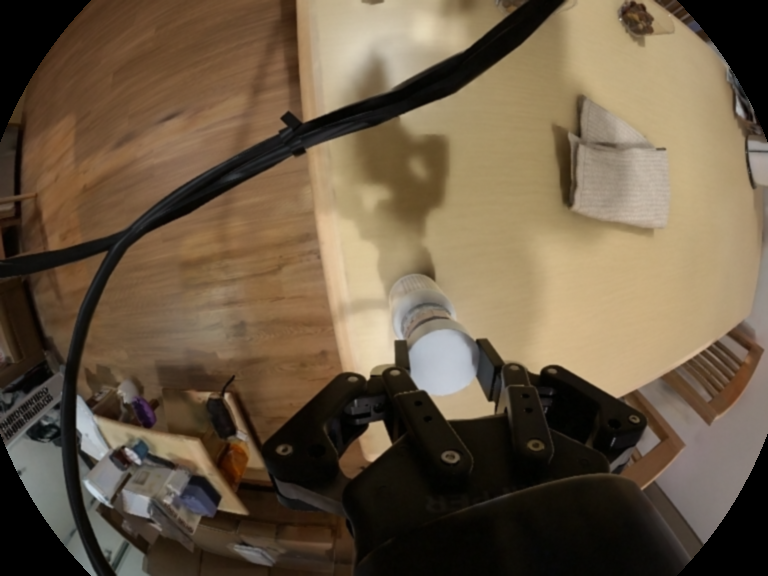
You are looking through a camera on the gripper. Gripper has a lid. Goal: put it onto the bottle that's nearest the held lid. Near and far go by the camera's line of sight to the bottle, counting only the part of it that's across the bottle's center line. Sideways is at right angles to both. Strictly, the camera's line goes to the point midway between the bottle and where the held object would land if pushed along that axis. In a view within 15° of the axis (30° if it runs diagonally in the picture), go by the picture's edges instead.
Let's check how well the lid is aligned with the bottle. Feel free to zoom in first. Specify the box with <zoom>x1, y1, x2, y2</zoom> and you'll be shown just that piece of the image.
<zoom>370, 300, 480, 410</zoom>
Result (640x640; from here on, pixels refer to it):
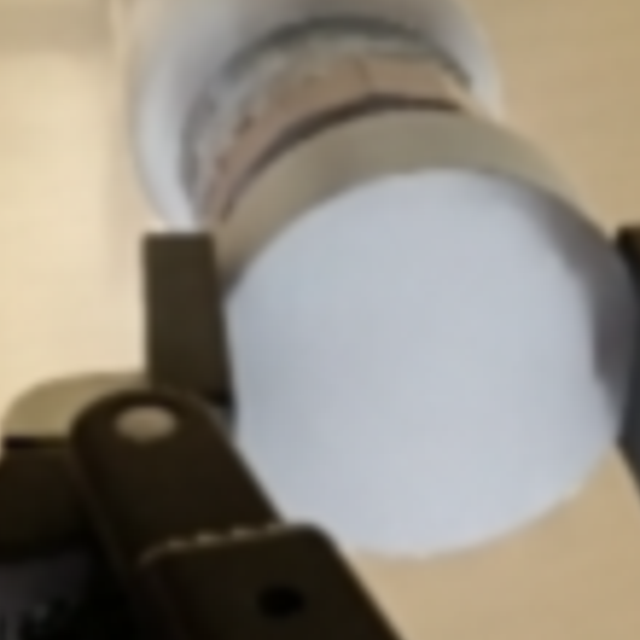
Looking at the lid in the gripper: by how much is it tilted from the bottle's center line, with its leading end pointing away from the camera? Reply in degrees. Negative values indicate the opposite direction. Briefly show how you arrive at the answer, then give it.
If it were straight, the lid would be seen about 32° from end-on
It's seen about 27° from end-on
Its rear end leans 32 - 27 = 5° nearer to the camera, so its leading end points further from the camera
Answer: 5
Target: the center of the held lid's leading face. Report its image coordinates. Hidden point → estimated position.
(407, 302)
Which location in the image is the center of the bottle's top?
(379, 245)
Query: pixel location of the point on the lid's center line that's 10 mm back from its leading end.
(420, 344)
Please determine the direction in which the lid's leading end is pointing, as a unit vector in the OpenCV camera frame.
[0.05, -0.22, 0.98]
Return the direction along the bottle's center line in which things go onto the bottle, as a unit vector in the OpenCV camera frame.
[-0.04, -0.27, 0.96]
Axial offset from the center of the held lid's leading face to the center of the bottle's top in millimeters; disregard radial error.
13.8 mm
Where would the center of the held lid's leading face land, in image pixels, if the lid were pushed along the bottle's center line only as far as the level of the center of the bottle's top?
(381, 245)
